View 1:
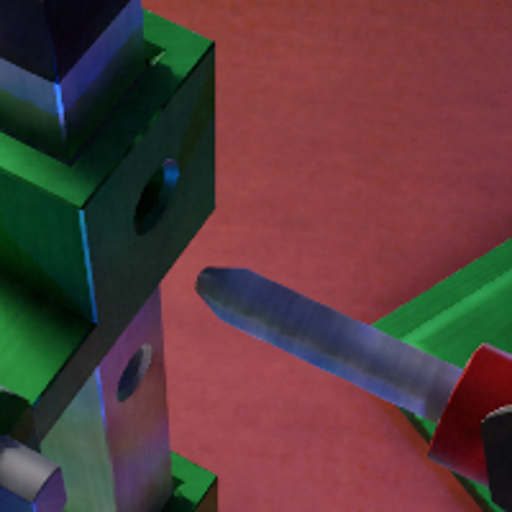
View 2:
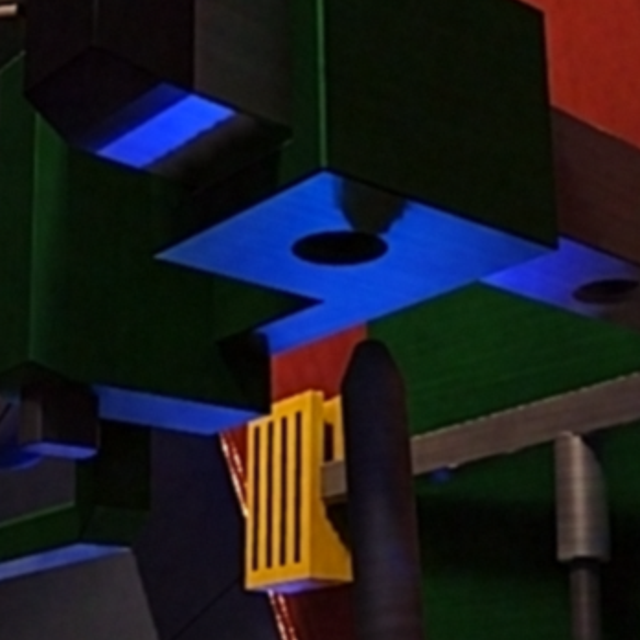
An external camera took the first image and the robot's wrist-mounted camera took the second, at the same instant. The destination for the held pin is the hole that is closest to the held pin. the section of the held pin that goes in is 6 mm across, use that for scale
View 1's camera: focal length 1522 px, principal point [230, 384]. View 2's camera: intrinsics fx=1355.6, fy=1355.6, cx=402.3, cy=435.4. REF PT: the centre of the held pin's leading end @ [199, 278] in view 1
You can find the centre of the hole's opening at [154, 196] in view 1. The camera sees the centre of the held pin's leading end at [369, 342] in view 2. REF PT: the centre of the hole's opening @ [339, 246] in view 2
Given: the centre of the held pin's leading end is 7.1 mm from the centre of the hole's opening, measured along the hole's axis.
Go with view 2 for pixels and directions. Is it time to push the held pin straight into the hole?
Not yet. Move the held pin 2 mm left and 6 mm closer to the camera. Then guide it straight in.
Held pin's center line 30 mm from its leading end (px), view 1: [463, 403]
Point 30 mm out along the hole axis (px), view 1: [414, 327]
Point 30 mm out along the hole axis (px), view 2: [349, 585]
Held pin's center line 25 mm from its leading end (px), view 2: [389, 615]
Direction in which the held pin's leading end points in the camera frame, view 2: [-0.07, -0.97, 0.24]
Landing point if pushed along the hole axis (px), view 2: [367, 269]
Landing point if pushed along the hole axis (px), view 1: [141, 248]
